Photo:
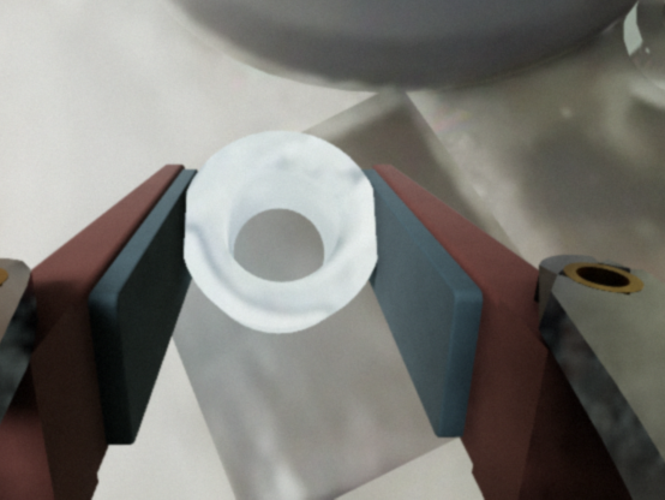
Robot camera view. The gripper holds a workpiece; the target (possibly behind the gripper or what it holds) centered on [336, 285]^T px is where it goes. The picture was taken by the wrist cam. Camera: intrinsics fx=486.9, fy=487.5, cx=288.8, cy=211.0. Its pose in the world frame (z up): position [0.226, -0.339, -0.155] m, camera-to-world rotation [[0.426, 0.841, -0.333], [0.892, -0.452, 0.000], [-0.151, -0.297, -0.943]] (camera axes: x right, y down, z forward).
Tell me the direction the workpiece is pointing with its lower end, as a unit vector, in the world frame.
[-0.10, -0.16, -0.98]

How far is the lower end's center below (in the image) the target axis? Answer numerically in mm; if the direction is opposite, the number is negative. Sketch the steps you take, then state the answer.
Lower end at (279, 252), target at (336, 285)
Gap along the axis ≈ 6.5 mm
Pushed straight on, it lands at (283, 257)
Its miss has a component of 29.0 px up in the image
Scale that way ≈ 3.97 px/mm
Offset = 29.0 / 3.97 = 7.3 mm
So: -7.3

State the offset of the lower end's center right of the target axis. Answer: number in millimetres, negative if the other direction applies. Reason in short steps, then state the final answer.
Lower end at (279, 252), target at (336, 285)
Gap along the axis ≈ 6.5 mm
Pushed straight on, it lands at (283, 257)
Its miss has a component of 52.5 px left
Scale that way ≈ 3.99 px/mm
Offset = 52.5 / 3.99 = 13.2 mm
So: -13.2

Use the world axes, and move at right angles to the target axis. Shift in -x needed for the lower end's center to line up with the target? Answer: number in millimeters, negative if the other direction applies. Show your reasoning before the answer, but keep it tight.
Move right ≈ 13.2 mm, along [0.43, 0.90, 0.00]
Move down in the image ≈ 7.3 mm, along [0.90, -0.43, 0.00]
x: 13.2 × 0.43 + 7.3 × 0.9 = 12.2 mm
So: -12.2

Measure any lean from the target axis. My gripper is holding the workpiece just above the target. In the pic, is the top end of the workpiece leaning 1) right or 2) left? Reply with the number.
1

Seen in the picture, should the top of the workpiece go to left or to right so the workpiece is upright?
left

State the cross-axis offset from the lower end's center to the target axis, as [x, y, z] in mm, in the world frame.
[12.3, 8.7, 0.0]
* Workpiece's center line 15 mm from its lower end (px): (280, 238)
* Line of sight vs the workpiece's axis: 11 deg
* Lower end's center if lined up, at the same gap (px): (334, 280)
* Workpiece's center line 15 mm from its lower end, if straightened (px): (266, 236)
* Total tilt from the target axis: 11 deg
